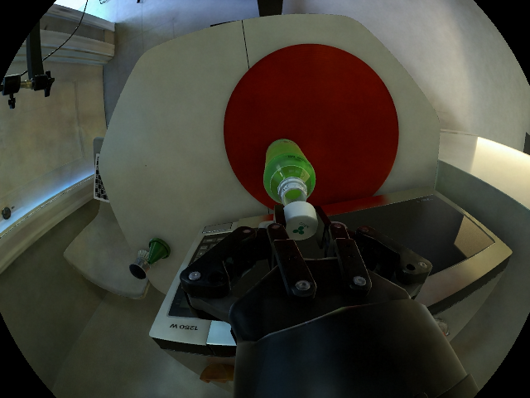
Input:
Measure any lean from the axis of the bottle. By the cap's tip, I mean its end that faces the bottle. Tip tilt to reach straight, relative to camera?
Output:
13.6° away from the camera.
